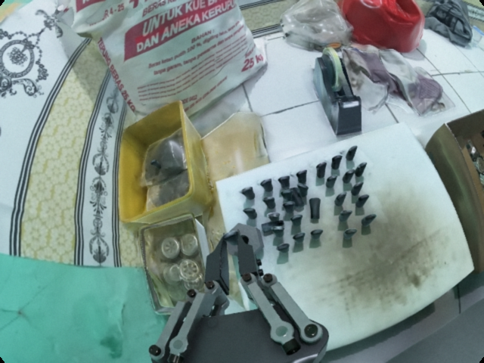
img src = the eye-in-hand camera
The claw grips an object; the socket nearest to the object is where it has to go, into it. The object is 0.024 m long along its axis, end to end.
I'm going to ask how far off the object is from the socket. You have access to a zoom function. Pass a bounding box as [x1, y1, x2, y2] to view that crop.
[210, 210, 310, 310]
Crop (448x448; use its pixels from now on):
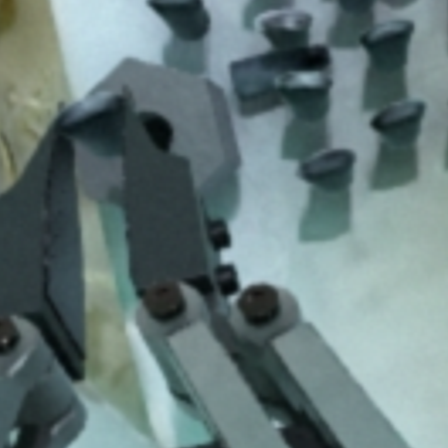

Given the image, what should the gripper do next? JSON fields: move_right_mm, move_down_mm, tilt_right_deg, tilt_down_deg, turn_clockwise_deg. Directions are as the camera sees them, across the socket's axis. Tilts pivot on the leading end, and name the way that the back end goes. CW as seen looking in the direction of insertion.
{"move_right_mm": 1.6, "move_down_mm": -0.8, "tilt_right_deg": -5, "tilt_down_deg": 6, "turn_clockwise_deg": 0}
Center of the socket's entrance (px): (144, 137)
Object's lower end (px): (110, 133)
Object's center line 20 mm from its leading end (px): (89, 115)
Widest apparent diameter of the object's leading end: 53 px
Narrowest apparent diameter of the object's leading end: 50 px
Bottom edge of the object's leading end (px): (109, 160)
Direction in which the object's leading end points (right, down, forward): [0.16, 0.44, 0.88]
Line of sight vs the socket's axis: 15°

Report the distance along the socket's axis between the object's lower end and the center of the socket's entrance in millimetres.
Unclear from nearly end-on: roughly 17 to 40 mm. A side view would help.
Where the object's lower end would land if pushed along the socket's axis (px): (137, 141)
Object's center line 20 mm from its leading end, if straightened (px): (81, 125)
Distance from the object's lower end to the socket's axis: 1.8 mm
